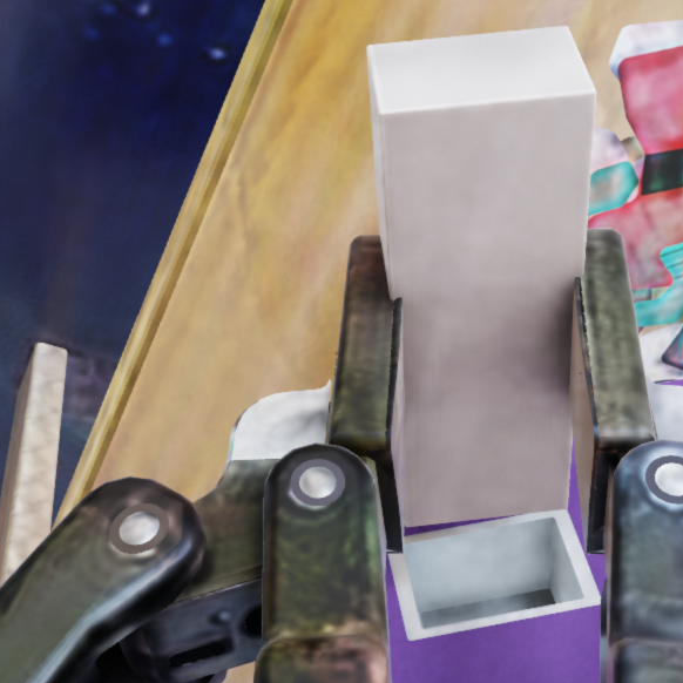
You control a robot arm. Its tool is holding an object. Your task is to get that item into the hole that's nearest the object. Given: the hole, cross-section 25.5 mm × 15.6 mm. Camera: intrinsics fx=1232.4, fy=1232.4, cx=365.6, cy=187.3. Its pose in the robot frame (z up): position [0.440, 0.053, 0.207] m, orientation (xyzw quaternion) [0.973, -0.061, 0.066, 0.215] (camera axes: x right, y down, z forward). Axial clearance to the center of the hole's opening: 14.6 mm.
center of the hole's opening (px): [490, 570]
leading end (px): [478, 479]
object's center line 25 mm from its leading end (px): [478, 366]
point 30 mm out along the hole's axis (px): [491, 442]
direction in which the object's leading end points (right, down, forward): [0.06, 0.78, 0.62]
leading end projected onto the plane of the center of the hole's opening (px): [478, 539]
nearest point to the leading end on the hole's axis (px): [491, 511]
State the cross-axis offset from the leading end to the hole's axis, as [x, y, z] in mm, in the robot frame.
[0.4, -1.3, 6.1]
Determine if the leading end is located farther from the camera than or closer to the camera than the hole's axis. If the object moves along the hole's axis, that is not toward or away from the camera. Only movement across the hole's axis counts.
farther
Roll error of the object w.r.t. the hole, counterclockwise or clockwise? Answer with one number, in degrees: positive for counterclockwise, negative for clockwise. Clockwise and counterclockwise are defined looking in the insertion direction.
-5
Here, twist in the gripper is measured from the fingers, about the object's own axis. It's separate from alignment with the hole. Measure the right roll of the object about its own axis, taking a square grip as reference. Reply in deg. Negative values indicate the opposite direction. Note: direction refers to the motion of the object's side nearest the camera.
8
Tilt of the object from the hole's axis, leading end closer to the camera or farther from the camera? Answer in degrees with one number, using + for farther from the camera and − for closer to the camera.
1
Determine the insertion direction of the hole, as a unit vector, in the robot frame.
[0.00, -0.98, -0.21]
